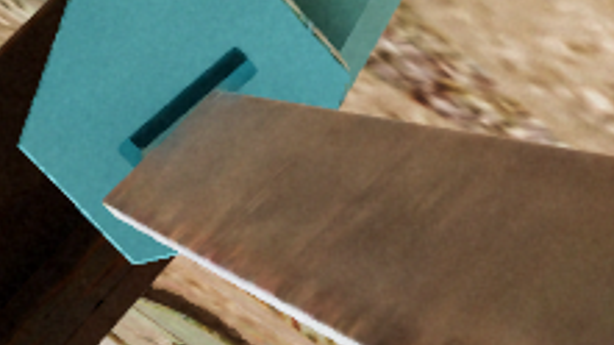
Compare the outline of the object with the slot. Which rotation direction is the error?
Counterclockwise
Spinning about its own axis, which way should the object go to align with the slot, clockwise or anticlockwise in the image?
It should go clockwise.
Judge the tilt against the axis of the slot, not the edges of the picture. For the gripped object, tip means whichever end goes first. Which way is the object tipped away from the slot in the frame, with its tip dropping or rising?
dropping
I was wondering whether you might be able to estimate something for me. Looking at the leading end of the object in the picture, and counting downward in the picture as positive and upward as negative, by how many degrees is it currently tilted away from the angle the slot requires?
+6°
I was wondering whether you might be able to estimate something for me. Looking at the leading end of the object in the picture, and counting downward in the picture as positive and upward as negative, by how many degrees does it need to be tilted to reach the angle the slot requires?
-6°
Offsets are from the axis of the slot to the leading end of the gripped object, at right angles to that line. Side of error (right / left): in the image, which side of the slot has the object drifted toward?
Left
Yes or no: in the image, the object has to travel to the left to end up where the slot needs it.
No
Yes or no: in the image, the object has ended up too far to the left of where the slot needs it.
Yes
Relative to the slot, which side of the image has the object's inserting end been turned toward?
Left
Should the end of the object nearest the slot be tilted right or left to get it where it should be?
right
